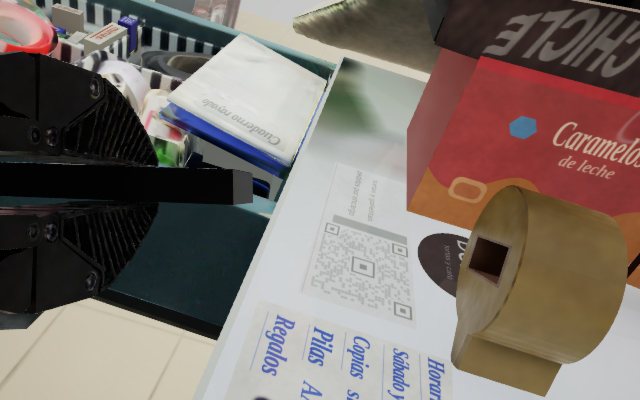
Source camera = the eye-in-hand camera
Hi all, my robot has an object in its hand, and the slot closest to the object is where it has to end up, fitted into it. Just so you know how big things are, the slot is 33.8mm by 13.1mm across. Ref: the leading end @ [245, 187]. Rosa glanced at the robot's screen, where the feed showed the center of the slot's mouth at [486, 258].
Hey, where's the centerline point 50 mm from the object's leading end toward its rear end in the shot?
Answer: [116, 183]

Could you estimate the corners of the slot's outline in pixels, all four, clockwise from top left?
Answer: [478, 236], [509, 247], [496, 284], [468, 267]

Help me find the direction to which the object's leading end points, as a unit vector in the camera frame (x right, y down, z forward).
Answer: [1.00, 0.03, -0.08]

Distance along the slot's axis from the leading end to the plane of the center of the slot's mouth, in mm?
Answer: 93.9 mm

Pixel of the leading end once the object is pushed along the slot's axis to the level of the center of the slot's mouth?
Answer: [486, 263]

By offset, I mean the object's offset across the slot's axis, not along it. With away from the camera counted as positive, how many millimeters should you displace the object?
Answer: 1.6 mm

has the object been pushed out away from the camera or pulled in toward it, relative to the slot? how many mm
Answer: pulled in toward the camera, 1.6 mm

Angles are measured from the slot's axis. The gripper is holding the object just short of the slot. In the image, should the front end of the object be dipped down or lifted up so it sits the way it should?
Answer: down

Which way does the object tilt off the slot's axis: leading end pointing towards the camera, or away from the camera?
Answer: towards

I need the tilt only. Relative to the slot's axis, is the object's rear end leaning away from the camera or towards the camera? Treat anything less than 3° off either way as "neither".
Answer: away

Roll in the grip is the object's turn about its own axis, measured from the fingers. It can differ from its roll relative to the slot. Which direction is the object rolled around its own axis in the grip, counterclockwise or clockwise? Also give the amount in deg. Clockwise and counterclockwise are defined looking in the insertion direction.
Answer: counterclockwise, 0.3°
